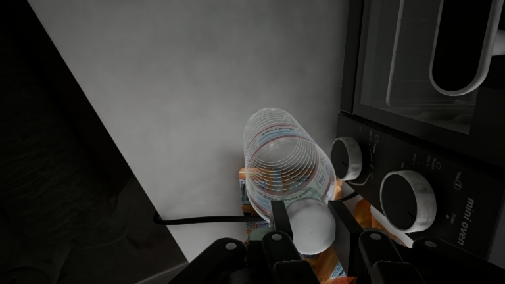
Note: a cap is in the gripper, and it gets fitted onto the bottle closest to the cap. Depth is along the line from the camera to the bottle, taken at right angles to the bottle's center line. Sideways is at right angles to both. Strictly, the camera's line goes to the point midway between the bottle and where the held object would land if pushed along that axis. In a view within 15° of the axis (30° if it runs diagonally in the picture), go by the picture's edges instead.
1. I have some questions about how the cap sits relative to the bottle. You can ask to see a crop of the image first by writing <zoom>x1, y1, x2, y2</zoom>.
<zoom>260, 160, 370, 270</zoom>
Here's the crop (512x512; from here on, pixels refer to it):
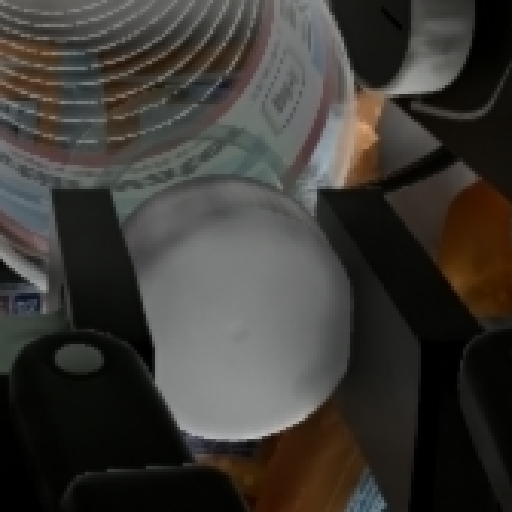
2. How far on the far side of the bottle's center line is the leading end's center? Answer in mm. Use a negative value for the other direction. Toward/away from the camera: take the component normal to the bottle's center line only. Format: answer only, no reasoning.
-0.1
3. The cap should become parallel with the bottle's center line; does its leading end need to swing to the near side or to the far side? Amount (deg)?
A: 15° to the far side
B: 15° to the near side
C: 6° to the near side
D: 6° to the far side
C
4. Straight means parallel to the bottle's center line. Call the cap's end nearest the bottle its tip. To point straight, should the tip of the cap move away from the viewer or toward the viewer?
toward
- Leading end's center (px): (217, 286)
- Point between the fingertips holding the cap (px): (208, 257)
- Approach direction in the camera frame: [-0.05, -0.28, 0.96]
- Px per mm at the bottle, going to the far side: 7.1
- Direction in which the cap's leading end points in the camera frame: [-0.02, -0.18, 0.98]
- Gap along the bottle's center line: 13.1 mm
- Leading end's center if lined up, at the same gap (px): (218, 286)
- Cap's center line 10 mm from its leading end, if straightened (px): (237, 336)
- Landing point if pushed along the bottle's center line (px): (194, 229)
